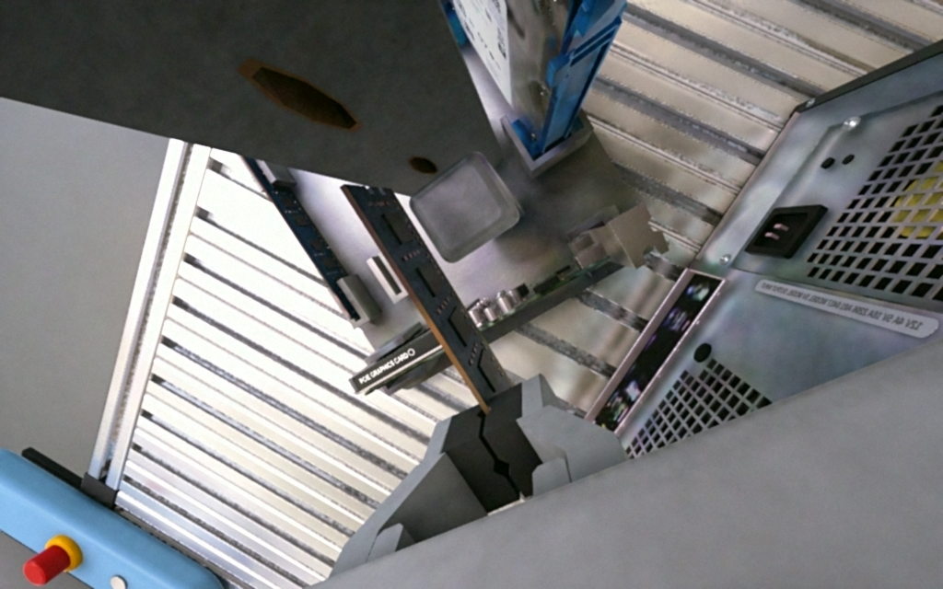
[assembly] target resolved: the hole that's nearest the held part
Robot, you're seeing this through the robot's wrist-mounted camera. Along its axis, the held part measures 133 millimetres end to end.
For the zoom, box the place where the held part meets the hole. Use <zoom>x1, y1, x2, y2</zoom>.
<zoom>130, 0, 640, 510</zoom>
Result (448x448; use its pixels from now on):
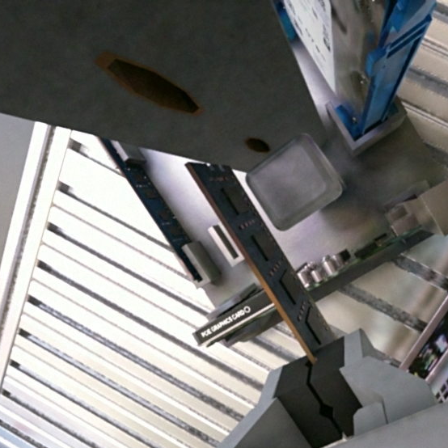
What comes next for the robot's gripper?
Swing the held part's tail end 5° toward the viewer, pivoting on its leading end. Move the held part 14.2 mm toward the viewer. Then push it straight in.
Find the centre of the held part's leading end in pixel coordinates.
[210, 165]
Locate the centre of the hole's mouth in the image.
[162, 92]
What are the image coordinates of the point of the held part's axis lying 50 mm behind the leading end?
[300, 308]
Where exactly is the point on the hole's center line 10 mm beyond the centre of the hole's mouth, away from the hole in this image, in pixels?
[185, 128]
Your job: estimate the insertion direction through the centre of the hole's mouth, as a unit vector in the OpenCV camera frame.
[-0.53, -0.84, -0.07]
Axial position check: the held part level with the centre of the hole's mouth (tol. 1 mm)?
no
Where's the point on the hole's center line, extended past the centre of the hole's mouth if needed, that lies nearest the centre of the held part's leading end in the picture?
[199, 149]
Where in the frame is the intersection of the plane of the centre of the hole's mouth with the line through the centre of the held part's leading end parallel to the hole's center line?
[179, 117]
